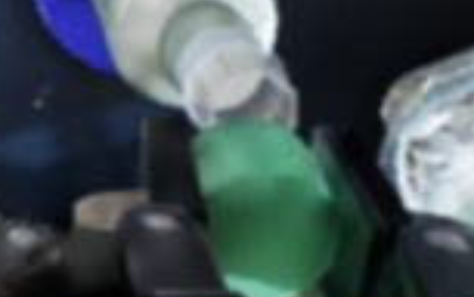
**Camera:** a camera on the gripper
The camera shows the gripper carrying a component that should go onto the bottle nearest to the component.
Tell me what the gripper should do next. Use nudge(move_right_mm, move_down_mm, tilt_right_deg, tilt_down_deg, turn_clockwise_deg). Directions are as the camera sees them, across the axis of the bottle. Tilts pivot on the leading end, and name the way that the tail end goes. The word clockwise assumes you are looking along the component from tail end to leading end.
nudge(11.3, 1.9, 6, -2, 0)

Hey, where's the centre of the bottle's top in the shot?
(252, 114)

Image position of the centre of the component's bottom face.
(242, 180)

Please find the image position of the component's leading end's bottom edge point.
(236, 239)

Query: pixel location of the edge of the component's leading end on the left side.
(172, 178)

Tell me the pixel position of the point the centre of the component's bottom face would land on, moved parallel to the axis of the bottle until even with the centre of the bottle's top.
(200, 106)
